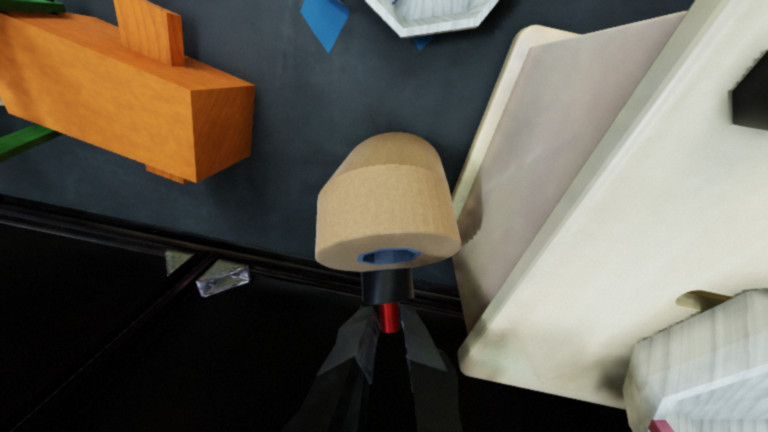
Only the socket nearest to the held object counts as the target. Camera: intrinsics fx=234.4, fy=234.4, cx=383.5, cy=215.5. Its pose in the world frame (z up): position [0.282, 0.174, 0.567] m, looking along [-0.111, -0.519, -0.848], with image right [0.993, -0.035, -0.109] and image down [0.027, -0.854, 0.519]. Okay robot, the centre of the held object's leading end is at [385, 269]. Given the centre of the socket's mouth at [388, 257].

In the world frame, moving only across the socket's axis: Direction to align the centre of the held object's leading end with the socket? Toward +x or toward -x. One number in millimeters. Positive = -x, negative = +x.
-1.8
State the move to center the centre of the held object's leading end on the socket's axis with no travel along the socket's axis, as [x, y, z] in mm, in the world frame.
[1.8, -5.9, -4.5]
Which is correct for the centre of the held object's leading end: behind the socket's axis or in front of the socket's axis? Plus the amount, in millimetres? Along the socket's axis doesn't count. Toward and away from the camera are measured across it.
7.3 mm in front
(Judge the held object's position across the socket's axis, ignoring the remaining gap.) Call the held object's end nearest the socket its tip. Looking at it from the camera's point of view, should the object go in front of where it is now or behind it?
behind
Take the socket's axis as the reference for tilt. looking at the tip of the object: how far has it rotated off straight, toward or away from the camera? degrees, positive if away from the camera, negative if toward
-12°
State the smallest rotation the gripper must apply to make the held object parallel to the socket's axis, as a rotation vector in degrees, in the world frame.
[-12, -1, 2]
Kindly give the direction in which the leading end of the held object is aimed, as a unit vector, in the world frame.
[-0.14, 0.73, -0.67]
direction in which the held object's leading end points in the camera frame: [-0.09, -0.98, 0.20]
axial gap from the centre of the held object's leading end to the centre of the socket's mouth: 8.0 mm
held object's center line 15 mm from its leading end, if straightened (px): [387, 301]
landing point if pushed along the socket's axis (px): [384, 254]
